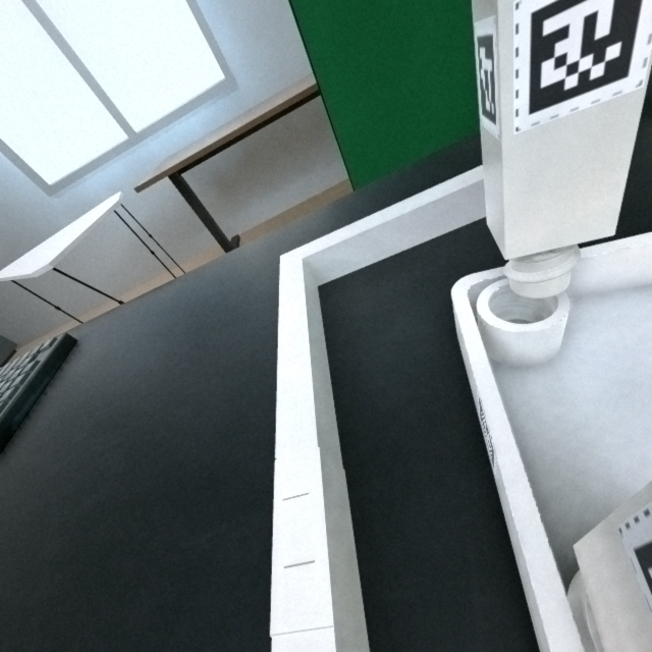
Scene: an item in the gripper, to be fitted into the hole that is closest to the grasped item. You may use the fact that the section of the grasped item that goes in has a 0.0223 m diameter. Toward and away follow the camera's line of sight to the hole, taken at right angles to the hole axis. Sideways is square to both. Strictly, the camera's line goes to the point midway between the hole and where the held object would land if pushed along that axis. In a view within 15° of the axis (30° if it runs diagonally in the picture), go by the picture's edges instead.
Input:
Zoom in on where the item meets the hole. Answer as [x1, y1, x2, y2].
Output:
[282, 80, 652, 450]
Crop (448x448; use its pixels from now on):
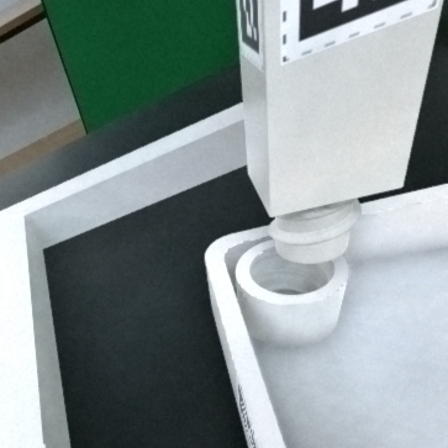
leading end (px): (310, 247)
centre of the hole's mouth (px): (289, 268)
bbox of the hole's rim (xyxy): [249, 244, 333, 295]
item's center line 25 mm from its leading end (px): (313, 182)
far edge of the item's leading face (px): (311, 229)
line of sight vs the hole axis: 44.2 deg
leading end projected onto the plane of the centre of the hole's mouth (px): (309, 251)
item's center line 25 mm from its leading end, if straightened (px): (317, 185)

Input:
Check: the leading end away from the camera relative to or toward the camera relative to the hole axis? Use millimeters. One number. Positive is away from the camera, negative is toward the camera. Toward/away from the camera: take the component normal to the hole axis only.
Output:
8.6

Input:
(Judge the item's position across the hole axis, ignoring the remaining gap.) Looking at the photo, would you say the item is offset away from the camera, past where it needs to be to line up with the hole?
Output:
Yes

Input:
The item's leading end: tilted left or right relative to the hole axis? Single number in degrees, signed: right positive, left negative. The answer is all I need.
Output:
2.7

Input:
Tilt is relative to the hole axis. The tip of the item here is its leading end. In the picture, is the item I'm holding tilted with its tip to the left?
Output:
No
